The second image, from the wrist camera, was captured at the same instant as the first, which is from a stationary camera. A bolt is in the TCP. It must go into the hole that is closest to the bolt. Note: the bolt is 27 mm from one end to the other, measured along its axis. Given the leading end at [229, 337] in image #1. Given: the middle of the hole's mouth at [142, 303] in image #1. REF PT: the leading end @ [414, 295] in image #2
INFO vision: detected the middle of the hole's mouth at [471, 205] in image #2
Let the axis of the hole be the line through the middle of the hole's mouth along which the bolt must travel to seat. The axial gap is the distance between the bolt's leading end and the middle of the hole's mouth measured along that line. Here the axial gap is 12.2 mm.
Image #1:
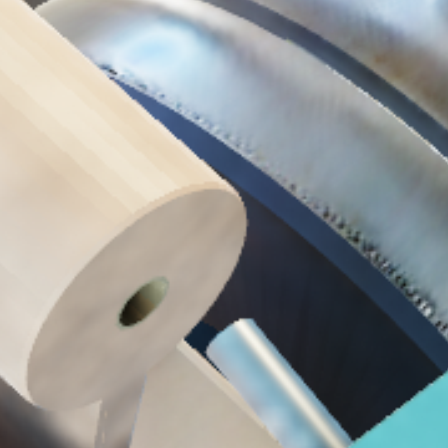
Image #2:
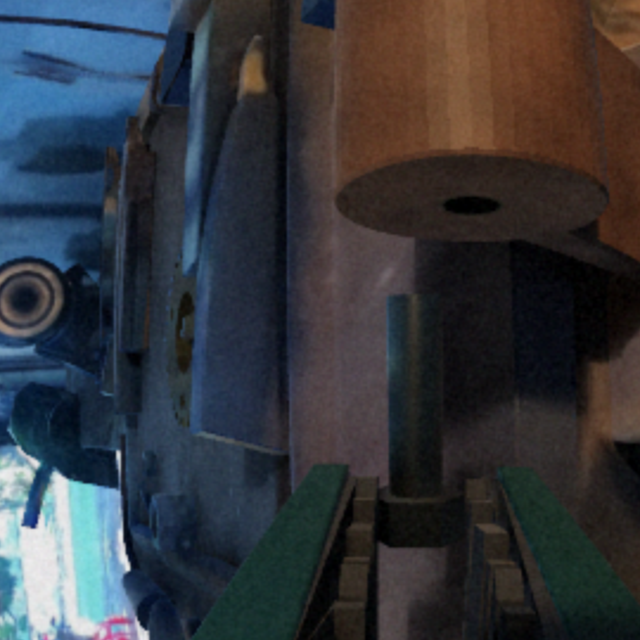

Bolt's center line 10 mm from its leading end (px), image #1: [291, 411]
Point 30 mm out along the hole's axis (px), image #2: [473, 457]
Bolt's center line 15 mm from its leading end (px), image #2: [415, 431]
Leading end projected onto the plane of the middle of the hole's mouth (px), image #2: [413, 191]
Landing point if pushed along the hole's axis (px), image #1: [142, 259]

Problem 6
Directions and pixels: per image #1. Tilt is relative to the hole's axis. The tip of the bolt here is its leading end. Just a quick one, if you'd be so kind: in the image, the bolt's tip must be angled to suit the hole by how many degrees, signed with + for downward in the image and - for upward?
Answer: +8°

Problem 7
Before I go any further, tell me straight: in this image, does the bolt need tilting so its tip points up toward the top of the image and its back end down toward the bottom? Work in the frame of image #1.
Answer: No

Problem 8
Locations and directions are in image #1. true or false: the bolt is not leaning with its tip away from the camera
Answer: true

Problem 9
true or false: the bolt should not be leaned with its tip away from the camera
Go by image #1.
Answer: false

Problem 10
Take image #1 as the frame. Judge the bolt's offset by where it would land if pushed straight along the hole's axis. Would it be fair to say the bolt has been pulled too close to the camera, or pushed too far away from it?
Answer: pulled

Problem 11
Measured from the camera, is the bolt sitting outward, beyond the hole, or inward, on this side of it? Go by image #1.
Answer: Inward

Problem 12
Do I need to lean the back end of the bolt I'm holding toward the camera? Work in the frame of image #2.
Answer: Yes.

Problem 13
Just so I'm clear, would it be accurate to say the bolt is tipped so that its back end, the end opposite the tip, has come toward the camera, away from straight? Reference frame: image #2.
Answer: No
